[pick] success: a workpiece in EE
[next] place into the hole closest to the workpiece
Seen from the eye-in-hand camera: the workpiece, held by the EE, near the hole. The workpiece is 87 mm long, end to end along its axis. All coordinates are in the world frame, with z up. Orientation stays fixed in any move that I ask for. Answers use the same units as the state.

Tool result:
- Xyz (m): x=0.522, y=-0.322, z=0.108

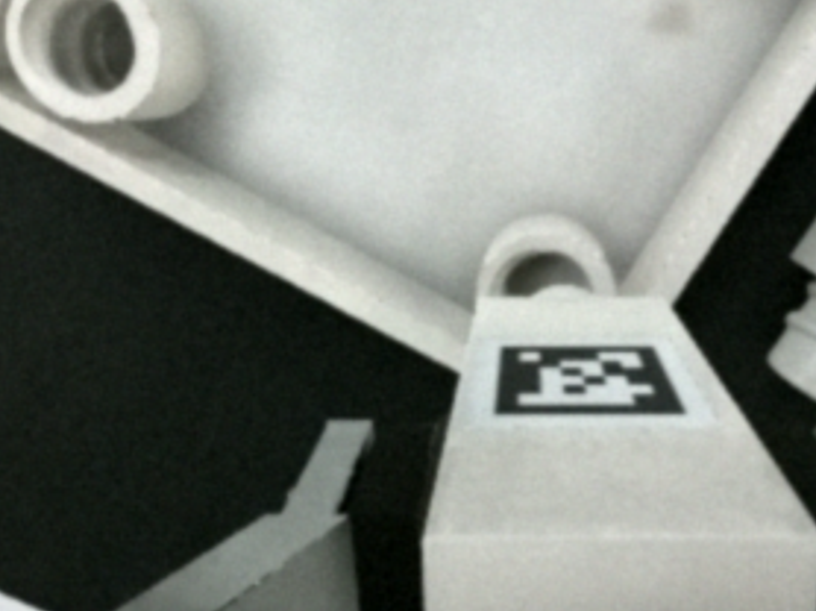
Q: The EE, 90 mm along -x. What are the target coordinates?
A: x=0.432, y=-0.322, z=0.108
